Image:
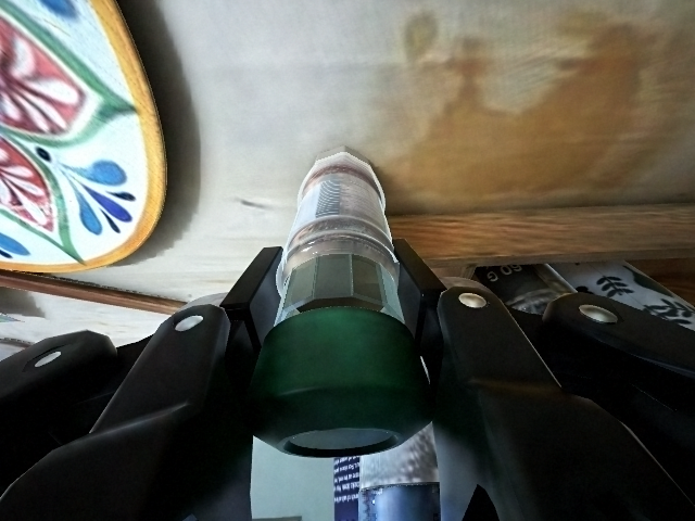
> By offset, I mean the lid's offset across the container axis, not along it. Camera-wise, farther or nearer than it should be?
Farther
